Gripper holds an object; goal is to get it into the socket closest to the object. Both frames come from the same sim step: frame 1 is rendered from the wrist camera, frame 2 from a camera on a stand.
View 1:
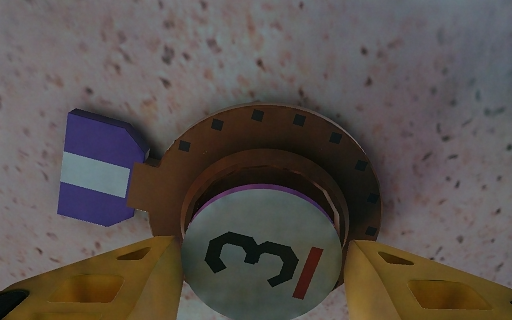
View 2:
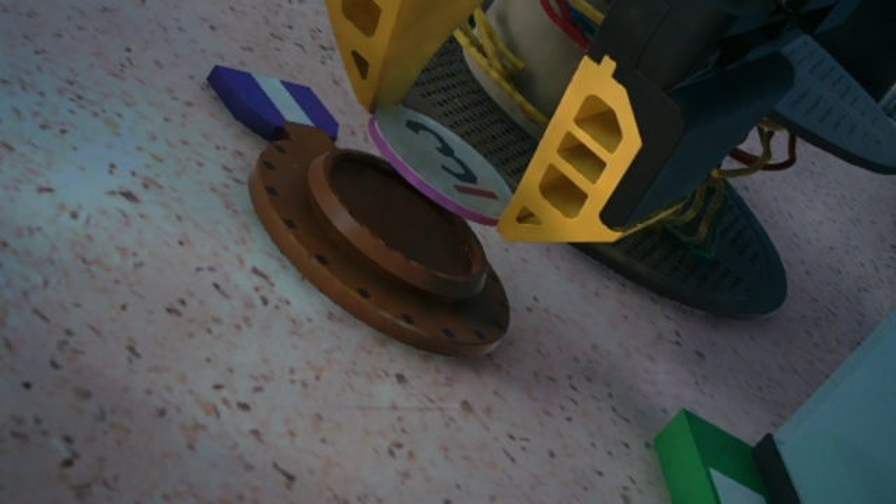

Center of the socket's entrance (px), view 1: (264, 233)
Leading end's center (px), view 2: (438, 170)
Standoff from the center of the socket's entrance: 12.5 mm
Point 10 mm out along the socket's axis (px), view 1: (264, 254)

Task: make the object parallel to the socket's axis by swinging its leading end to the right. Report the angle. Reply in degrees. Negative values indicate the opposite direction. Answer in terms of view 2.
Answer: 0
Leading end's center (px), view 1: (261, 253)
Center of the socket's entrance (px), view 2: (406, 213)

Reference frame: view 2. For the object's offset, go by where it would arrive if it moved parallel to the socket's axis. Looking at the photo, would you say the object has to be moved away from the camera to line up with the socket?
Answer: No

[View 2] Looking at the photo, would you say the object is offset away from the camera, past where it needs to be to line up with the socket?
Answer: Yes
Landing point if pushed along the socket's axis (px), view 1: (261, 227)
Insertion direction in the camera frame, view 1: [0.02, -0.38, 0.92]
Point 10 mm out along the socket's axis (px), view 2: (430, 181)
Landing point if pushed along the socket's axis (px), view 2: (408, 210)
